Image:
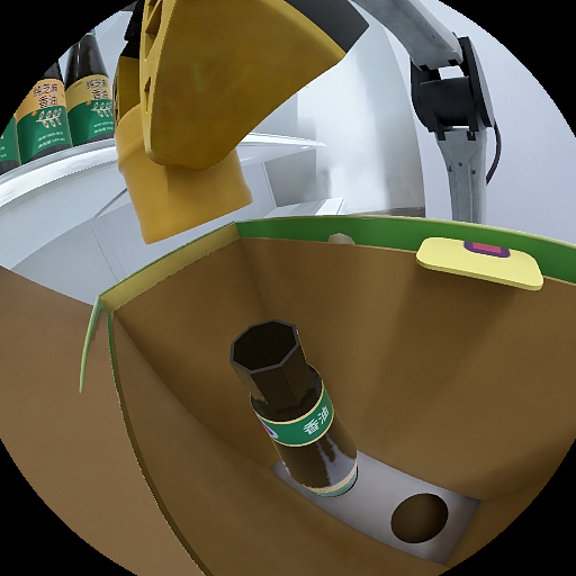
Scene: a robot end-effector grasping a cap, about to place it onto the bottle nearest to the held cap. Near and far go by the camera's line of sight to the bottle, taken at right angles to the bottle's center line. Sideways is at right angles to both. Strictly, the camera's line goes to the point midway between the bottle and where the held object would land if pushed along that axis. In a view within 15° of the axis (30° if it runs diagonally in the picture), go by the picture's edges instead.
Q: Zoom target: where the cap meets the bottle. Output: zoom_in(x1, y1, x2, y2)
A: zoom_in(90, 130, 370, 410)
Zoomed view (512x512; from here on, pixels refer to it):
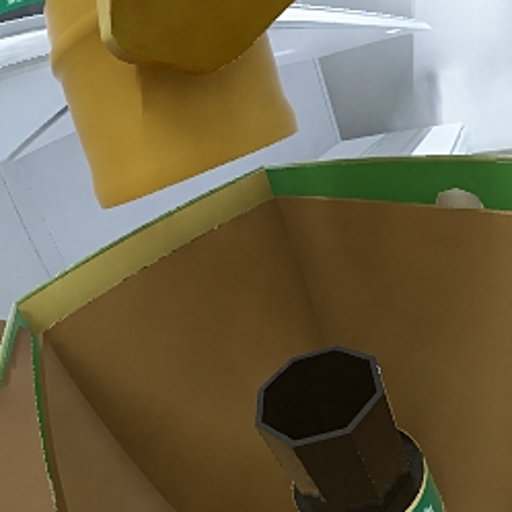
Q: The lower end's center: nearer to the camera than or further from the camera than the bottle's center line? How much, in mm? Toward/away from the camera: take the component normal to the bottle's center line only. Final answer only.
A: further, 3.8 mm
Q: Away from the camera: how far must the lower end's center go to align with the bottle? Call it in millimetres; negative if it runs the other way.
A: -3.8
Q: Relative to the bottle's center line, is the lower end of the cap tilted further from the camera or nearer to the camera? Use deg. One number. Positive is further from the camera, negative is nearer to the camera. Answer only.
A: -1
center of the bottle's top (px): (316, 391)
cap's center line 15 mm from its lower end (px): (169, 75)
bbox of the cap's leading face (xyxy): [101, 128, 299, 209]
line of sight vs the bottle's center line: 49°
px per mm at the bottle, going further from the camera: 3.2
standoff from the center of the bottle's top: 48.0 mm
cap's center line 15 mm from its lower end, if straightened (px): (167, 75)
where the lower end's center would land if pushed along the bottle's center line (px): (295, 387)
